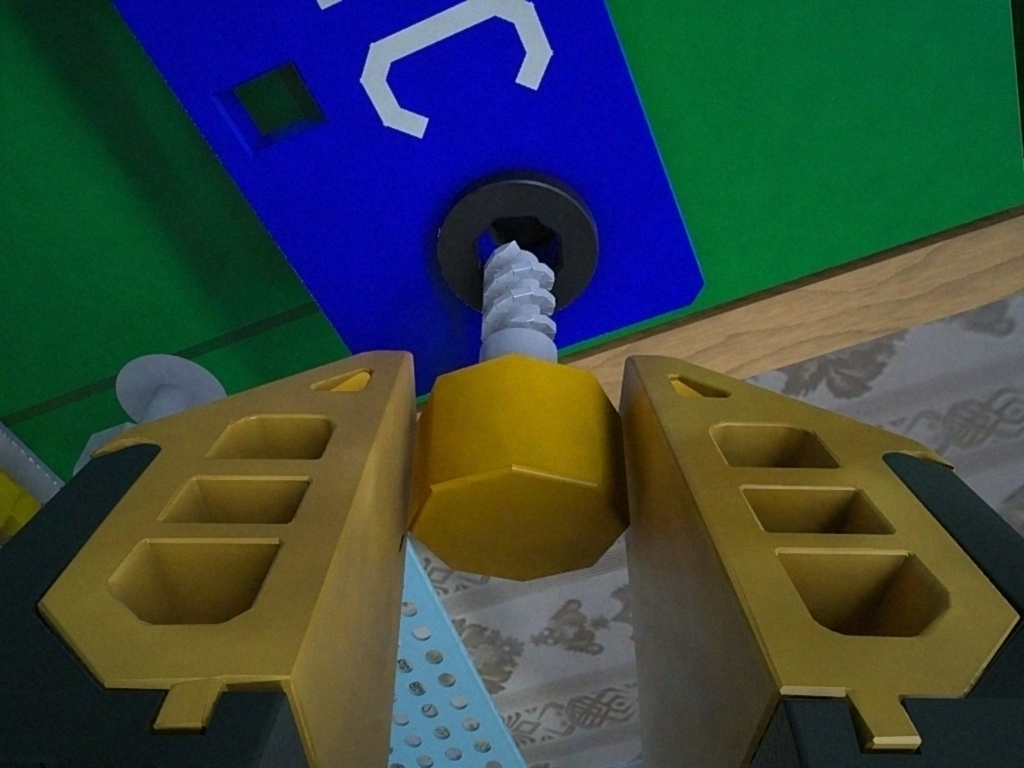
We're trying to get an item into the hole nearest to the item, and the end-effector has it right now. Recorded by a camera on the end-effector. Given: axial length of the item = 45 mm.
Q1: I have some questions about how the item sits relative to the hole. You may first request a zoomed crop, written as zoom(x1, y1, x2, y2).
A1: zoom(360, 130, 690, 460)
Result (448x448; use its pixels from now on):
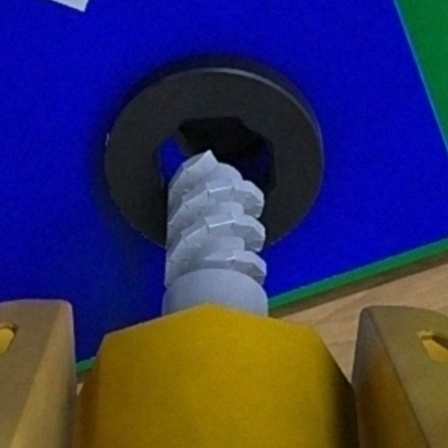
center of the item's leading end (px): [215, 181]
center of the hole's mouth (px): [214, 169]
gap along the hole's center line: 0.2 cm
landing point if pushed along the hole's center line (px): [215, 172]
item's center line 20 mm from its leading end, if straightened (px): [213, 291]
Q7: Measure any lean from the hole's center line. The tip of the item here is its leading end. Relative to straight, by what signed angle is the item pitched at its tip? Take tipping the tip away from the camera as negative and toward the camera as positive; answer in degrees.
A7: +11.8°
